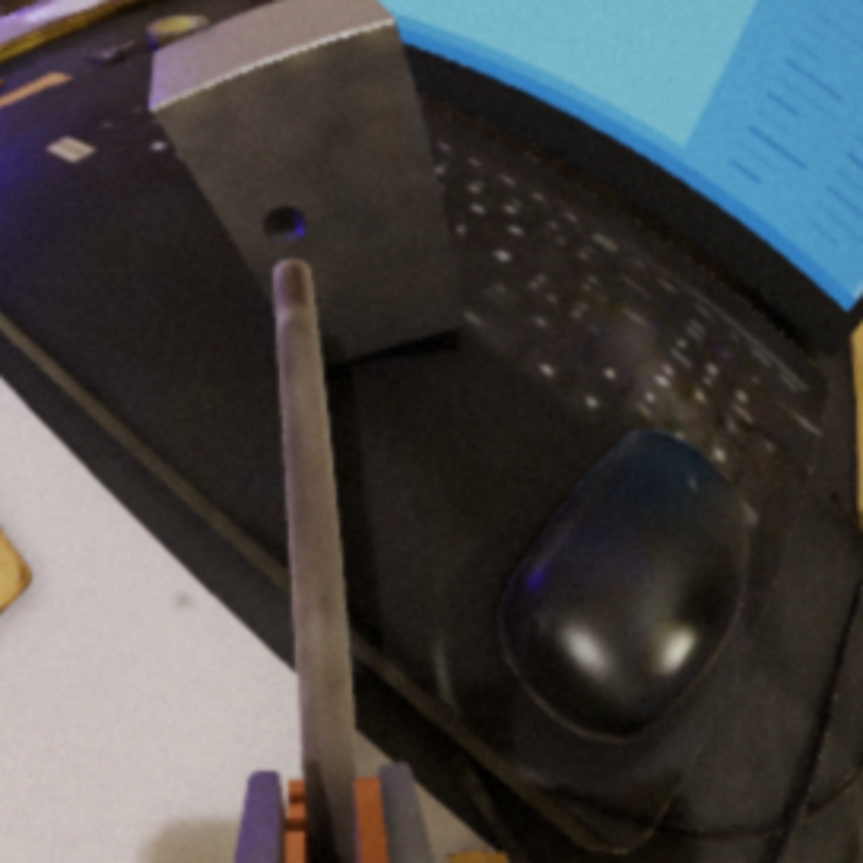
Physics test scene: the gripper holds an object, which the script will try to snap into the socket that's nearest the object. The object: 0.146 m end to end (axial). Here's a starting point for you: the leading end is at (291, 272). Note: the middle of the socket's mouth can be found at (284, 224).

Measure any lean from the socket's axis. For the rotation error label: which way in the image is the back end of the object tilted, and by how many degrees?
Left, 4°
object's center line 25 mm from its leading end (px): (300, 362)
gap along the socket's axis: 17 mm
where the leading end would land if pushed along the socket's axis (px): (281, 225)
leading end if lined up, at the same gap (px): (294, 272)
